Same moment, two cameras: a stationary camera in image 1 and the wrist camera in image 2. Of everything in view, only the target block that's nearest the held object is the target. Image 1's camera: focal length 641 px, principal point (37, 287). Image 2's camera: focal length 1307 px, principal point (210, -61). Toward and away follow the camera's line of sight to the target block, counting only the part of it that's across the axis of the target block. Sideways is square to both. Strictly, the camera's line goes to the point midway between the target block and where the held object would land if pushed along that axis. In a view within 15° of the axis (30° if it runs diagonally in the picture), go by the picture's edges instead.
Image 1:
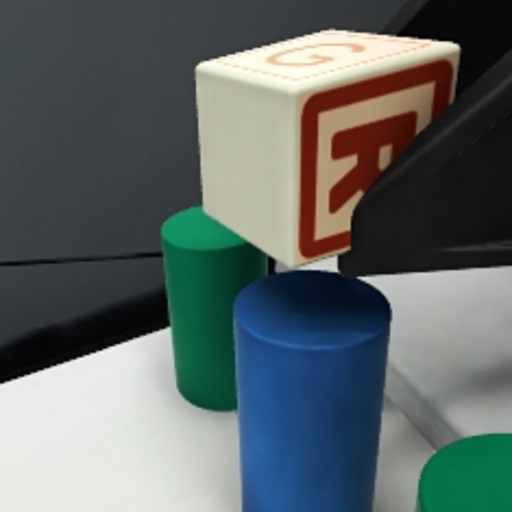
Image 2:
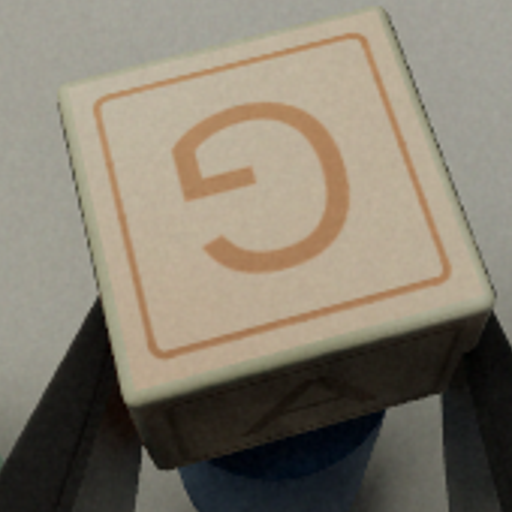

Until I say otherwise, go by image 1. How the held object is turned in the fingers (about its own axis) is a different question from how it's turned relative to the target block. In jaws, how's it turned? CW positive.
-18°
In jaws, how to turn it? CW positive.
+18°
